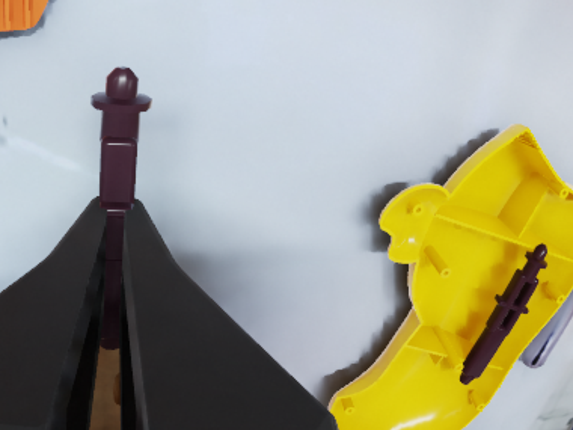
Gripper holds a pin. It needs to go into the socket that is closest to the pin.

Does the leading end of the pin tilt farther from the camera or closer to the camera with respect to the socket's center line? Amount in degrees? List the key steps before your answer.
If it were straight, the pin would be seen about 51° from end-on
It's seen about 50° from end-on
Its tail end leans 51 - 50 = 1° closer to the camera, so its leading end points farther from the camera
=> Farther, 1°
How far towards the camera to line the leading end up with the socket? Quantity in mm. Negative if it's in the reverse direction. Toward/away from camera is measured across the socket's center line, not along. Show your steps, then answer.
Leading end at [110, 343], socket at [133, 388]
Gap along the axis ≈ 14.9 mm
Pushed straight in, it lands at [114, 388]
Its miss has a component of 0.7 px farther from the camera
Scale that way ≈ 2.67 px/mm
Offset = 0.7 / 2.67 = 0.3 mm
=> 0.3
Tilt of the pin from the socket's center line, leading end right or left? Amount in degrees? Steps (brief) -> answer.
Leading end at [110, 343]
50 mm back along its center line: [119, 146]
If it were straight, that would be at [94, 145]
The difference has a component of 24.5 px right
At about 5.04 px/mm, that's 24.5 / 5.04 = 4.9 mm
Its tail end leans asin(4.9 / 50) = 6° that way, so its leading end points left
=> Left, 6°
